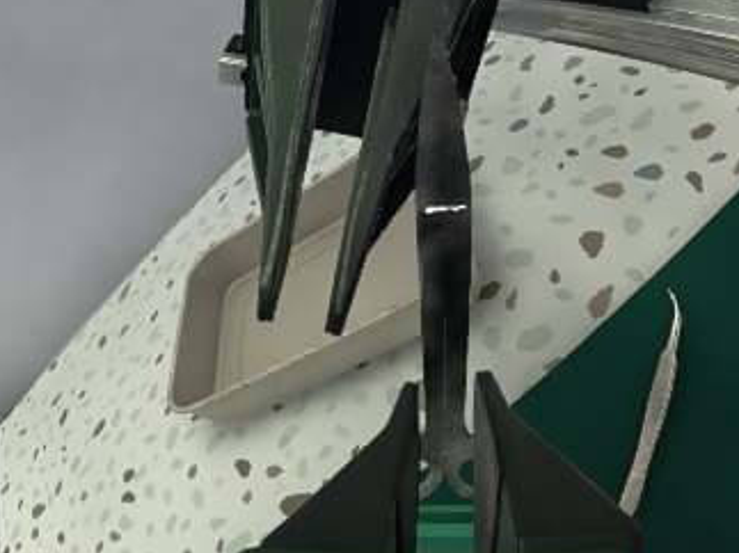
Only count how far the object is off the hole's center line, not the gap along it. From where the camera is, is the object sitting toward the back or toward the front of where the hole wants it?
back
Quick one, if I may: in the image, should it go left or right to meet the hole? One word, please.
right
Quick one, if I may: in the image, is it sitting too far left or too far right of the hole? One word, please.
left
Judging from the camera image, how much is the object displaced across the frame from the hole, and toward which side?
12.1 mm toward the left
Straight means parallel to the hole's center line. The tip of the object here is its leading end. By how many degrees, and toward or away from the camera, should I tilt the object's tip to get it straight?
4 degrees, away from the camera.
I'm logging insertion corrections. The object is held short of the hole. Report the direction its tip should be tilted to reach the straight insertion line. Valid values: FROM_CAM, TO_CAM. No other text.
FROM_CAM
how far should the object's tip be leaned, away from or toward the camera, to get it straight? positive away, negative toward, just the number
+4°
